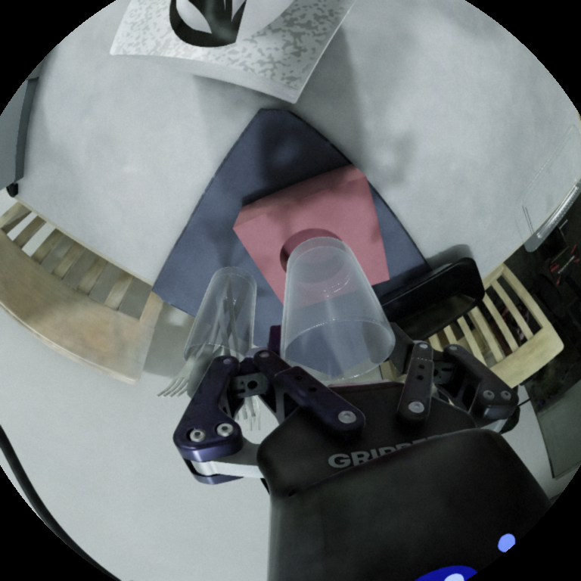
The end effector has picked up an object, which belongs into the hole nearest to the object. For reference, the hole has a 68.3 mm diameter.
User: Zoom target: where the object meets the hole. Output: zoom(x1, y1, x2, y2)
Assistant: zoom(220, 160, 460, 400)
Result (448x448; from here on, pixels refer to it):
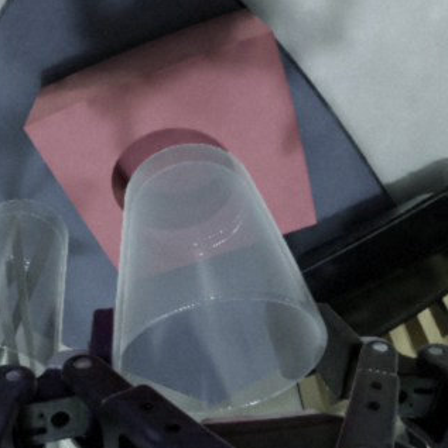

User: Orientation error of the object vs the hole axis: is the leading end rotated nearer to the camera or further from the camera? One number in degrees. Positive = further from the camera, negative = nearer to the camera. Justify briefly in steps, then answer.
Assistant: Leading end at [189, 197]
50 mm back along its center line: [203, 268]
If it were straight, that would be at [202, 269]
The difference has a component of 0.7 px nearer to the camera
At about 1.64 px/mm, that's 0.7 / 1.64 = 0.4 mm
Its tail end leans asin(0.4 / 50) = 0° that way
=> 0

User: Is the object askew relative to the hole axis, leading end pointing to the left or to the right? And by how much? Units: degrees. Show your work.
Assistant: Leading end at [189, 197]
50 mm back along its center line: [203, 268]
If it were straight, that would be at [202, 269]
The difference has a component of 1.8 px to the right
At about 2.4 px/mm, that's 1.8 / 2.4 = 0.8 mm
Its tail end leans asin(0.8 / 50) = 1° that way, so its leading end points to the left
=> 1° left

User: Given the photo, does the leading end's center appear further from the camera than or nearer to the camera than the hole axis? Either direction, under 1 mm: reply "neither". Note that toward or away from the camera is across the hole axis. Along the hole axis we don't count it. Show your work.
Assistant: Leading end at [189, 197], hole at [174, 183]
Gap along the axis ≈ 21.2 mm
Pushed straight in, it lands at [184, 174]
Its miss has a component of 7.1 px nearer to the camera
Scale that way ≈ 1.51 px/mm
Offset = 7.1 / 1.51 = 4.7 mm
=> Nearer

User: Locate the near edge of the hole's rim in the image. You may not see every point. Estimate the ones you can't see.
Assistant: [163, 128]

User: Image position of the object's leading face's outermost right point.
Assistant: [250, 187]

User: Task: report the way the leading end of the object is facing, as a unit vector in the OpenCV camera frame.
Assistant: [-0.02, -0.67, 0.74]

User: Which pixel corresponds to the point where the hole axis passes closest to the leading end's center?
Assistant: [177, 206]

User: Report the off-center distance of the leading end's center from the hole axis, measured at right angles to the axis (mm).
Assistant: 7.9
